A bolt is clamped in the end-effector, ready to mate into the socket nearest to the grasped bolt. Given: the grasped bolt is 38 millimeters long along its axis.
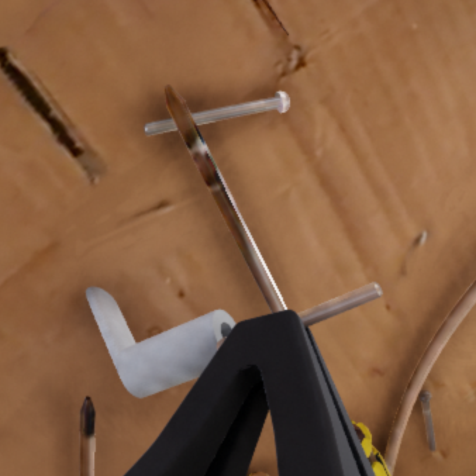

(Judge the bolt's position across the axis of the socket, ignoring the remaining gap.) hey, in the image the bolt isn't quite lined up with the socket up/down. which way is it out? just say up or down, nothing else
down

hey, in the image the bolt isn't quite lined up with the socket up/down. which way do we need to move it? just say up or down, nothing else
up

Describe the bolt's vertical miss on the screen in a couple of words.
Too far down

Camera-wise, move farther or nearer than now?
Farther

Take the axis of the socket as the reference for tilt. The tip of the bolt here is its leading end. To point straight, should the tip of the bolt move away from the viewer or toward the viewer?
away

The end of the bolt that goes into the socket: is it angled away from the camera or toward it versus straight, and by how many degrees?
Toward the camera, 4°
